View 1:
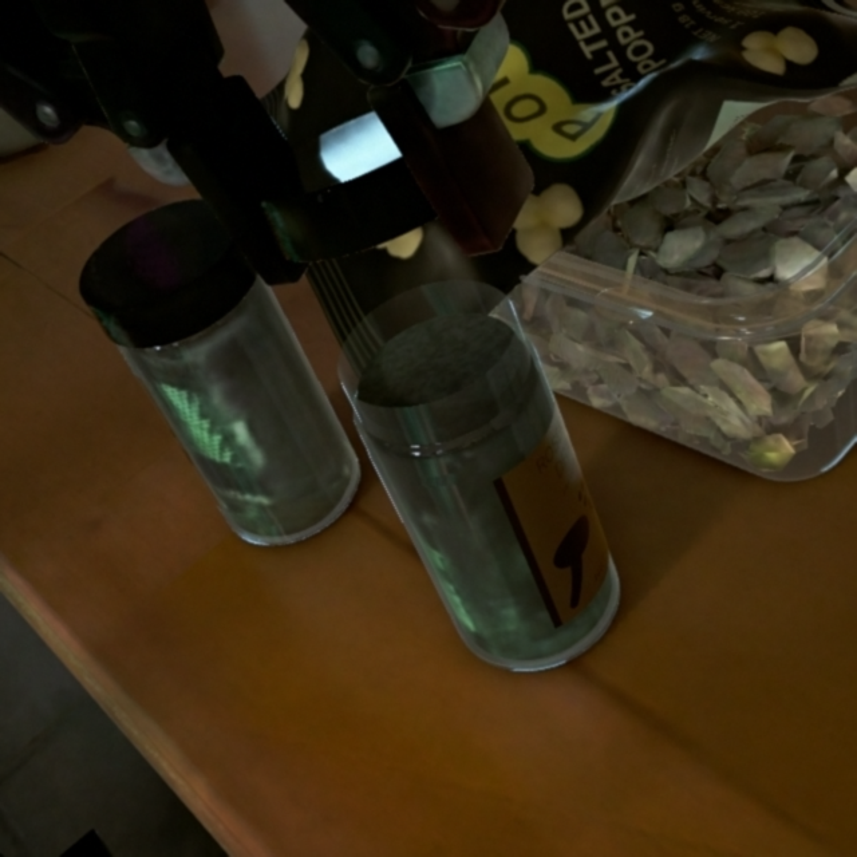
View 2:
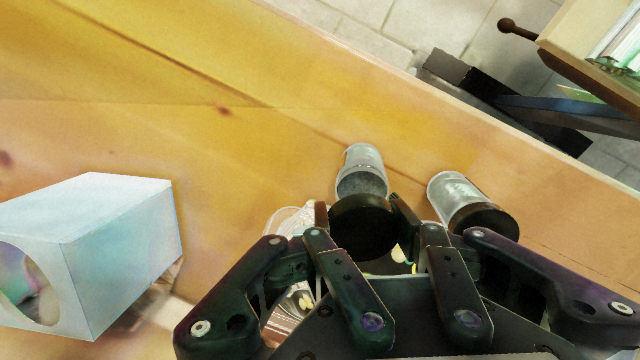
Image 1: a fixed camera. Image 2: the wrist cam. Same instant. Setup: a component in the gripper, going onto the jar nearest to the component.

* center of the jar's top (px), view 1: (437, 370)
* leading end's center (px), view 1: (385, 205)
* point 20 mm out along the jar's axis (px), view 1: (407, 298)
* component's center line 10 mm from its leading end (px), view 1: (364, 158)
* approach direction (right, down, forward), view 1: [0.31, 0.70, 0.65]
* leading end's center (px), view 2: (359, 222)
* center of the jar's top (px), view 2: (361, 191)
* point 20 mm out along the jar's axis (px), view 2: (362, 202)
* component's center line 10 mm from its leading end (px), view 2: (362, 233)
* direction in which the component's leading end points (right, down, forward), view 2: [-0.03, -0.52, 0.85]
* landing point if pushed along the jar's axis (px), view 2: (359, 195)
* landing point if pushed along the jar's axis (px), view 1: (449, 359)
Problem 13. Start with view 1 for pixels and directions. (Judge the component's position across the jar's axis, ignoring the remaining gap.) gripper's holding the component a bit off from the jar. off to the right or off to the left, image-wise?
to the right
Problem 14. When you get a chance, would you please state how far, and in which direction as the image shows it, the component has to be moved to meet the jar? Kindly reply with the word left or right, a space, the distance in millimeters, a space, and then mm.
left 3 mm
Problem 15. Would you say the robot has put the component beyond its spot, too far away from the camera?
Yes
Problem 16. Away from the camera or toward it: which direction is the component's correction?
Toward the camera.
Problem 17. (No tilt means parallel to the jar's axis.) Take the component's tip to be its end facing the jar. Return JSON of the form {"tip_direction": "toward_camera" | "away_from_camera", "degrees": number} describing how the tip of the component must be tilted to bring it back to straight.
{"tip_direction": "away_from_camera", "degrees": 14.9}
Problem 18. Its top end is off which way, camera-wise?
Away from the camera.
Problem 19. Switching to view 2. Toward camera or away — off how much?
3 mm away from the camera.
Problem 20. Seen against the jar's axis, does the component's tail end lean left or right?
right
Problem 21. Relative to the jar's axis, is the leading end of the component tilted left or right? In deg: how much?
left, 9.1°
